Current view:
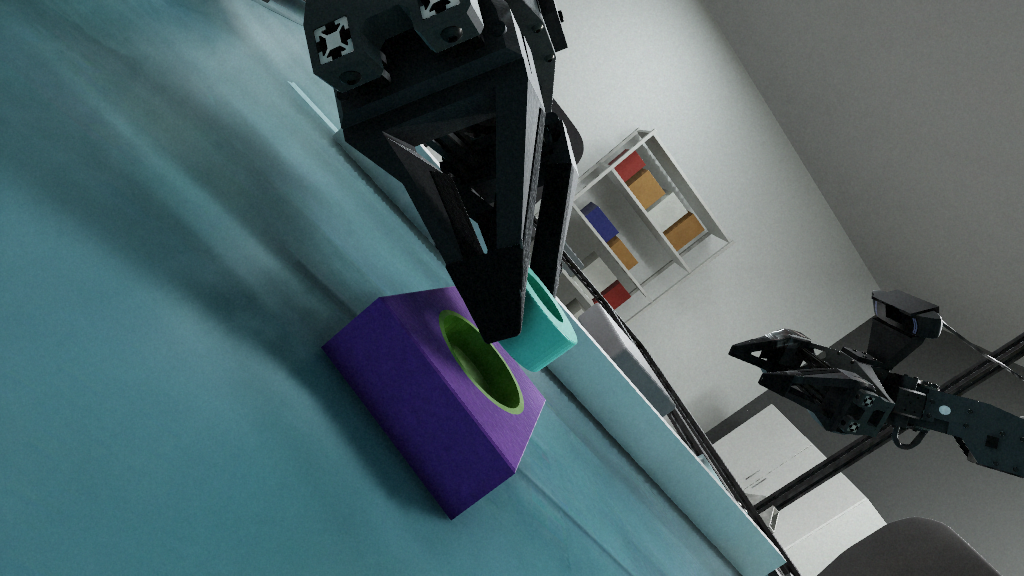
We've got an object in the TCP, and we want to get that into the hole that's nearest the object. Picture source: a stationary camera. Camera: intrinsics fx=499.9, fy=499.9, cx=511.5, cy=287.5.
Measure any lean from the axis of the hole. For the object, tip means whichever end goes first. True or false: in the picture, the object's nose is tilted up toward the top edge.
True
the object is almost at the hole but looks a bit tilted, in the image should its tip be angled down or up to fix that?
its tip should be angled down.
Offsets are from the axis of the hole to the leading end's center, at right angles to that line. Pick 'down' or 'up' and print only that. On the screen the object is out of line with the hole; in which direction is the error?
up
